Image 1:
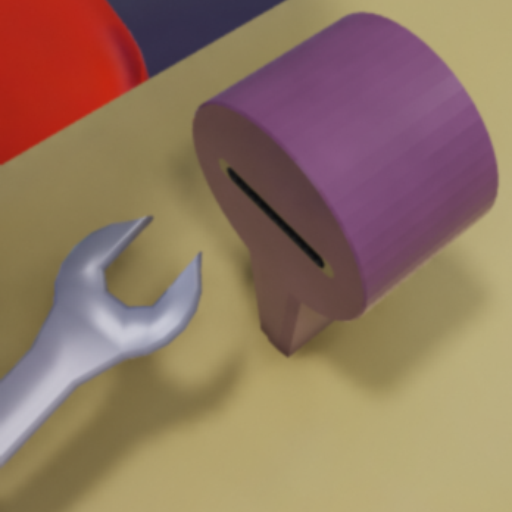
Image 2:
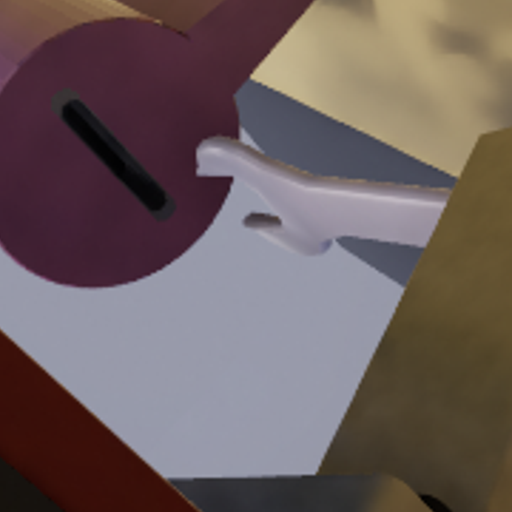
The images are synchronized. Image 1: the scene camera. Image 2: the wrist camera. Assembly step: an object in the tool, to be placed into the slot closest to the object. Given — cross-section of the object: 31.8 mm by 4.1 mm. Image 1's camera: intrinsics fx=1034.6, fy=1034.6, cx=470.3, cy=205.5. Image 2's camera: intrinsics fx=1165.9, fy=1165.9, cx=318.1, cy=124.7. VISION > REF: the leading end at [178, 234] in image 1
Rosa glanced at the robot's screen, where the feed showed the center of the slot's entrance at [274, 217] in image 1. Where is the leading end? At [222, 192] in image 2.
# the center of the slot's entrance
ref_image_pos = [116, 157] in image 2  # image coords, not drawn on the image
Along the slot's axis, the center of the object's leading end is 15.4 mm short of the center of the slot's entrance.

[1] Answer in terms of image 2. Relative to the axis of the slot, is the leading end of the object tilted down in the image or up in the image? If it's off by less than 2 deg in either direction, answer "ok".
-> Down
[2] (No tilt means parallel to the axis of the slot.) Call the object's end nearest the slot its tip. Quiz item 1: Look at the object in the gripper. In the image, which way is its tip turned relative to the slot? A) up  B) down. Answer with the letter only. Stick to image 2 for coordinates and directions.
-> B
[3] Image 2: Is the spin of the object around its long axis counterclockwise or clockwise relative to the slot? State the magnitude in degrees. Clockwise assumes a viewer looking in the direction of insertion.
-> 1 deg clockwise
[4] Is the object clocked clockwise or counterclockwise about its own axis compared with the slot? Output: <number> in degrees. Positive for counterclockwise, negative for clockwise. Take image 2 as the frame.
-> -1
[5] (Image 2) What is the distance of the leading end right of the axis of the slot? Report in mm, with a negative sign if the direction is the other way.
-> 16
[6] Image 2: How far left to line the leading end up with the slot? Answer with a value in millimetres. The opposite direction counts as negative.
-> 16
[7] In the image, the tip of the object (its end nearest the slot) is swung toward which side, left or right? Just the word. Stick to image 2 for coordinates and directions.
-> left
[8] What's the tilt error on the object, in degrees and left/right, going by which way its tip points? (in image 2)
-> 4° left
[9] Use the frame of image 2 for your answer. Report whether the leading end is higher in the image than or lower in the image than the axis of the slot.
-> Lower
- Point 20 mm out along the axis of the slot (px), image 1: [201, 269]
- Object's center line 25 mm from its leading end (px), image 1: [98, 318]
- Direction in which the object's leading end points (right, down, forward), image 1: [0.60, -0.73, 0.34]
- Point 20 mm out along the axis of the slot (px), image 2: [155, 186]
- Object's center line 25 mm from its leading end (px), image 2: [289, 201]
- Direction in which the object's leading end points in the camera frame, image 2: [-0.57, -0.02, 0.82]
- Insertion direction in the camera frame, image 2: [-0.52, -0.26, 0.82]
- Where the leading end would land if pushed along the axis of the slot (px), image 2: [190, 170]
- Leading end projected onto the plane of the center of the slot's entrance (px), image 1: [232, 197]
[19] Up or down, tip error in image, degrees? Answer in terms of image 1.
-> Up 12°
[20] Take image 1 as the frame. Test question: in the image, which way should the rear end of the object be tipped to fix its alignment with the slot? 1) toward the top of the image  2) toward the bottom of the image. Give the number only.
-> 1
